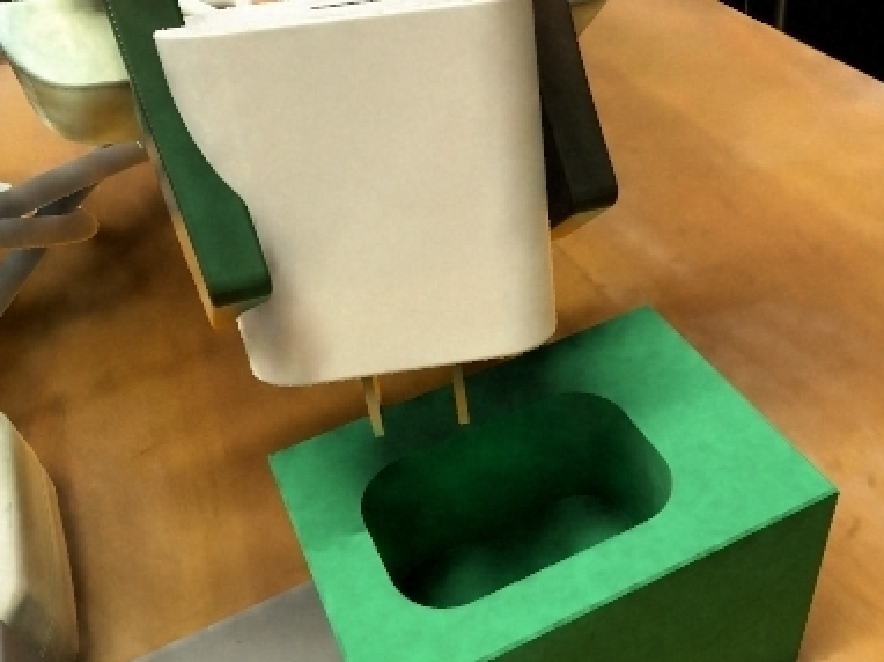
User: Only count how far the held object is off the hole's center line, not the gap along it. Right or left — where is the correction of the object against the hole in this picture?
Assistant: Right
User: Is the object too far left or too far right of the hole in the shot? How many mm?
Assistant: Left, 11.8 mm
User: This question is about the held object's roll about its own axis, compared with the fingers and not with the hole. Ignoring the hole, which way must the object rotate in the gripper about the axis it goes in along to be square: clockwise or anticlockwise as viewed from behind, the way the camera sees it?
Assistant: anticlockwise
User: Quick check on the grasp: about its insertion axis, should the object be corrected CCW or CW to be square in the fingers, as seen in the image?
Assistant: CCW
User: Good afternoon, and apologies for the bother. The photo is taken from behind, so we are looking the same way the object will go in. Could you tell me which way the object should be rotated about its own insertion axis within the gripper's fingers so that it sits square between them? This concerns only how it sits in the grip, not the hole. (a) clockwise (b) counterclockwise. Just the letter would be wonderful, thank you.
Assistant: b
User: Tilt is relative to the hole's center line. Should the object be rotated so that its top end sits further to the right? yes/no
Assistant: no
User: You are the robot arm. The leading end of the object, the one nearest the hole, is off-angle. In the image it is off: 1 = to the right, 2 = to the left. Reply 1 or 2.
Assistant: 2
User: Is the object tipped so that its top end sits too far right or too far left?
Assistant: right
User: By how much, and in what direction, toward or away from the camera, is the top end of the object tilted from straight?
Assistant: 13° away from the camera
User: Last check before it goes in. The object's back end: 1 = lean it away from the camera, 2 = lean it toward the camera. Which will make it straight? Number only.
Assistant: 2
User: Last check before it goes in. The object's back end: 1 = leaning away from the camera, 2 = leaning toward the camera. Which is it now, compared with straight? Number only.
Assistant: 1
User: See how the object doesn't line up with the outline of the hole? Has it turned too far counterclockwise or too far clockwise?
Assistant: clockwise
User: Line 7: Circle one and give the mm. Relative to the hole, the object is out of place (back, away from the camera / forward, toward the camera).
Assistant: Back, away from the camera, 7.6 mm
